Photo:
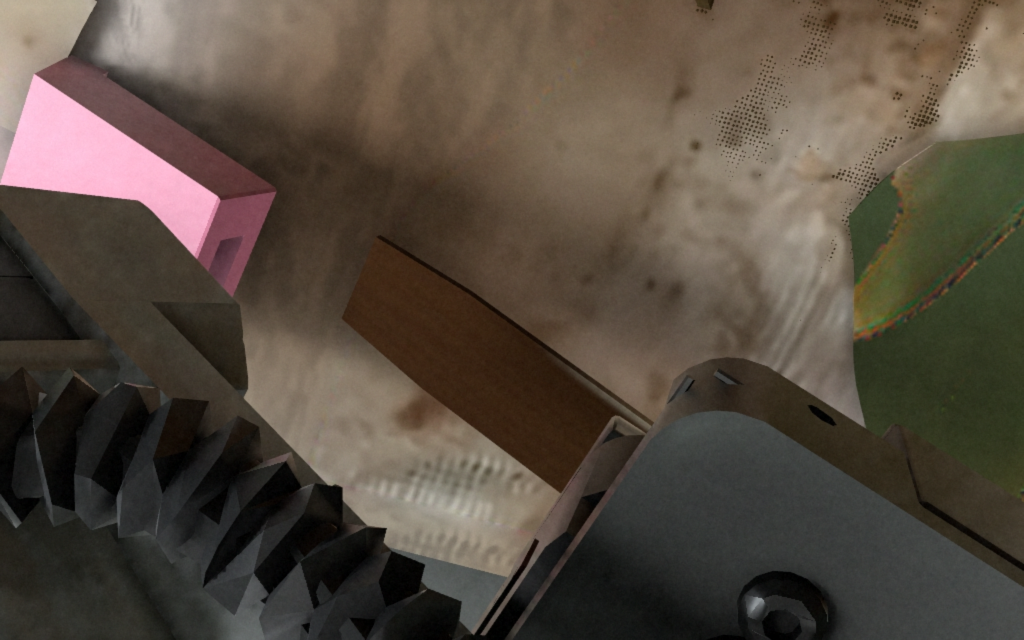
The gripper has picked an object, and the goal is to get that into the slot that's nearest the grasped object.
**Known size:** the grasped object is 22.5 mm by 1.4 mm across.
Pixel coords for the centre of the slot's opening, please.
(205, 303)

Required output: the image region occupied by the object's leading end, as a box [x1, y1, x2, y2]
[341, 234, 380, 319]

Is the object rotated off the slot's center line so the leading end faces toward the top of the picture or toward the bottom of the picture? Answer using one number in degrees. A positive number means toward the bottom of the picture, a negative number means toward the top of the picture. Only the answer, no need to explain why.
-3

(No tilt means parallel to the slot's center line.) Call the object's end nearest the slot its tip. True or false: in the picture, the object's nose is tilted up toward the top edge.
True

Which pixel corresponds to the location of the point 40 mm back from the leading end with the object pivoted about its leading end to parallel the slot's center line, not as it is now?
(541, 397)

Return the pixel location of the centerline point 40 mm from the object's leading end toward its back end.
(535, 406)

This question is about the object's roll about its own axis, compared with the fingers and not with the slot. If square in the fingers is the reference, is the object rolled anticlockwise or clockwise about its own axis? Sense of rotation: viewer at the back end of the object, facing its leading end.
anticlockwise

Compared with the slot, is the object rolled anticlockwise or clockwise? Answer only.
anticlockwise

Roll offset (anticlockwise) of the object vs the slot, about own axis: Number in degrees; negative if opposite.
10

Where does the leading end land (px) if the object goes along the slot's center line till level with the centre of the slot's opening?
(277, 222)

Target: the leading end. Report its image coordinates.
(360, 277)

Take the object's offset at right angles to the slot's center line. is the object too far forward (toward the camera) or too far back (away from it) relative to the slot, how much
too far back, 4.4 mm

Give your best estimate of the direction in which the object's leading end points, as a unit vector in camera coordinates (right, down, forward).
[-0.79, -0.57, 0.22]

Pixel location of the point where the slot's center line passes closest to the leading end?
(290, 362)

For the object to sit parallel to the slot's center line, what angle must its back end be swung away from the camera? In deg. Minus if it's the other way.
0

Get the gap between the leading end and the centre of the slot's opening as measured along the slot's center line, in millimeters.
19.6 mm

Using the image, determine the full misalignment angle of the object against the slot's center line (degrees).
3 degrees
